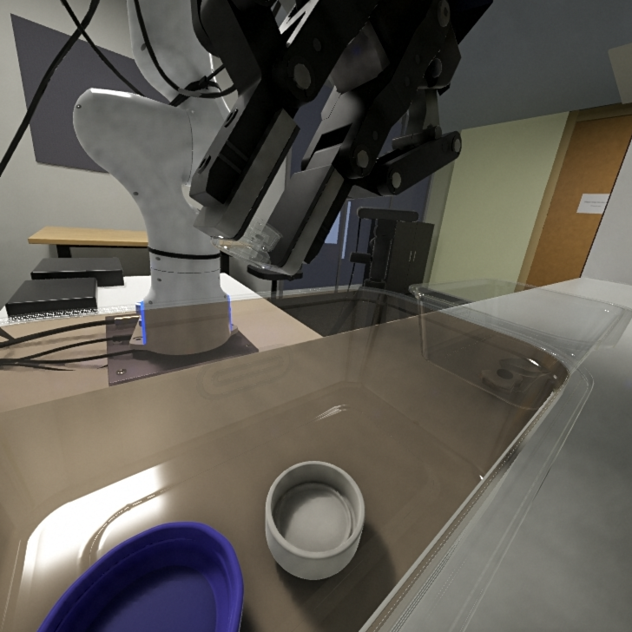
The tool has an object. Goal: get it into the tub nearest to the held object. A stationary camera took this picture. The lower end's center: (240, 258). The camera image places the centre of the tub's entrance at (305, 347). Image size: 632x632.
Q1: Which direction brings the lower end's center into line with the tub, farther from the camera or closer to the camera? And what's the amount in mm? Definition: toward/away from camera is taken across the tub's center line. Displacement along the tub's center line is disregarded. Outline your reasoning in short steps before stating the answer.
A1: Lower end at (240, 258), tub at (305, 347)
Gap along the axis ≈ 22.4 mm
Pushed straight in, it lands at (239, 325)
Its miss has a component of 20.4 px farther from the camera
Scale that way ≈ 1.35 px/mm
Offset = 20.4 / 1.35 = 15.1 mm
=> closer, 15.1 mm
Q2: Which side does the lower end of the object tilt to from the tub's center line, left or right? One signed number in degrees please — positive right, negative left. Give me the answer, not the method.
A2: -22
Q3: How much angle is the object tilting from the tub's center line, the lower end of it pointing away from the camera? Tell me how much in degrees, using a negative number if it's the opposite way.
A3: -16
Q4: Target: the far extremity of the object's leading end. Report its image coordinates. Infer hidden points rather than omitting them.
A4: (240, 260)
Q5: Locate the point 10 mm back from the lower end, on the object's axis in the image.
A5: (254, 229)
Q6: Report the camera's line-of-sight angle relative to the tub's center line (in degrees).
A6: 63°
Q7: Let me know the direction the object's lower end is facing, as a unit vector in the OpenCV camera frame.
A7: [-0.41, 0.91, -0.07]
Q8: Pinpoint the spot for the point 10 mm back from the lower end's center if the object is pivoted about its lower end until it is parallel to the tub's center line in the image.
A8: (240, 224)
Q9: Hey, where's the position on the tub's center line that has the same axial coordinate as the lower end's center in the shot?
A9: (312, 273)
